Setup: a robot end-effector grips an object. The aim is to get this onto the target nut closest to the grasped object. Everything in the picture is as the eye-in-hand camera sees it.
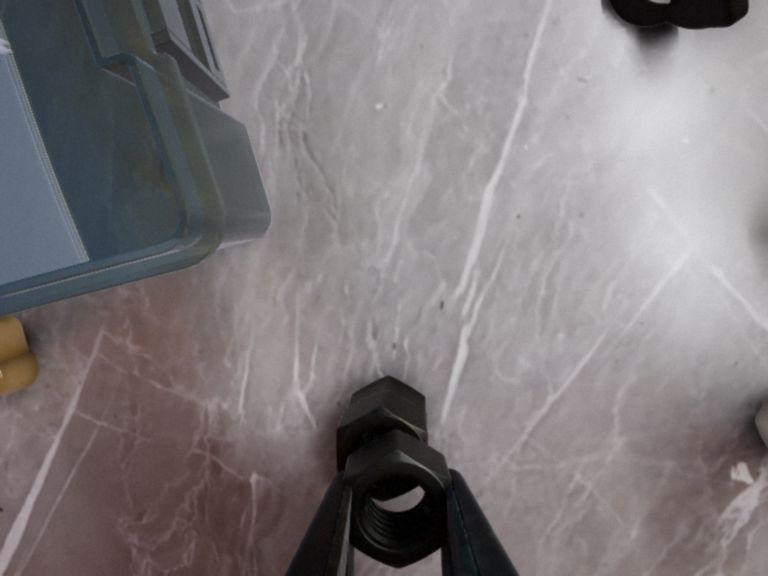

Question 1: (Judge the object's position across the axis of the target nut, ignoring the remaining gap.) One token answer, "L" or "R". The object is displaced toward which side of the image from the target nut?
R
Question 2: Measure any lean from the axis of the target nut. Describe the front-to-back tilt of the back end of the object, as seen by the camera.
Leaning toward the camera
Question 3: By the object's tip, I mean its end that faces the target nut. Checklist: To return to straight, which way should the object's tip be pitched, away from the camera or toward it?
The tip should be pitched 6° toward the camera.
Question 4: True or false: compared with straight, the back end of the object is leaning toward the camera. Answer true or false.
true
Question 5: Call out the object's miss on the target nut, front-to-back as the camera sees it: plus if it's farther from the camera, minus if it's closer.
+3 mm
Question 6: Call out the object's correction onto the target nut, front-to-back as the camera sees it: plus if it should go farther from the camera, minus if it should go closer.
-3 mm
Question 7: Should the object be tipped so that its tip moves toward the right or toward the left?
Its tip should move toward the right.
